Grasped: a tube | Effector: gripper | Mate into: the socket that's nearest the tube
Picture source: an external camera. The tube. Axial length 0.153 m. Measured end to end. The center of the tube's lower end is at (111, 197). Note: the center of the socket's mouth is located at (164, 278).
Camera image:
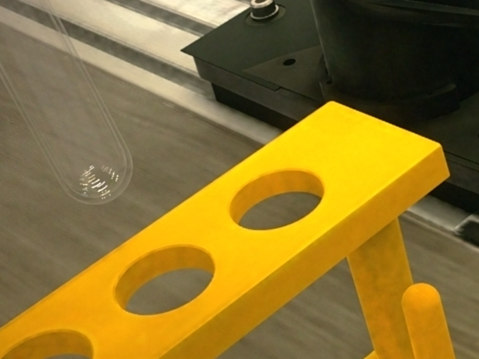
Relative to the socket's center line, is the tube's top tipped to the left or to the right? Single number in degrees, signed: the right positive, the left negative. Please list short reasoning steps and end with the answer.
Lower end at (111, 197)
30 mm back along its center line: (42, 70)
If it were straight, that would be at (62, 72)
The difference has a component of 18.3 px to the left
At about 5.35 px/mm, that's 18.3 / 5.35 = 3.4 mm
Its top leans asin(3.4 / 30) = 7° that way, so its lower end points to the right
=> -7
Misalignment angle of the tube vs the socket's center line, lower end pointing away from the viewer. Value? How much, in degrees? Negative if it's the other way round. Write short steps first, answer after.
If it were straight, the tube would be seen about 58° from end-on
It's seen about 68° from end-on
Its top leans 68 - 58 = 10° away from the viewer, so its lower end points toward the viewer
=> -10
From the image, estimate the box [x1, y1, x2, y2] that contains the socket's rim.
[114, 245, 214, 314]
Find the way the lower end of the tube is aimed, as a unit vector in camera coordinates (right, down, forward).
[0.37, 0.84, 0.39]
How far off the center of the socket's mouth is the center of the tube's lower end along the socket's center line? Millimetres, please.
24.4 mm
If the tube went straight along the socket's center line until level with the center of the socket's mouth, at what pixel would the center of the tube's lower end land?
(147, 289)
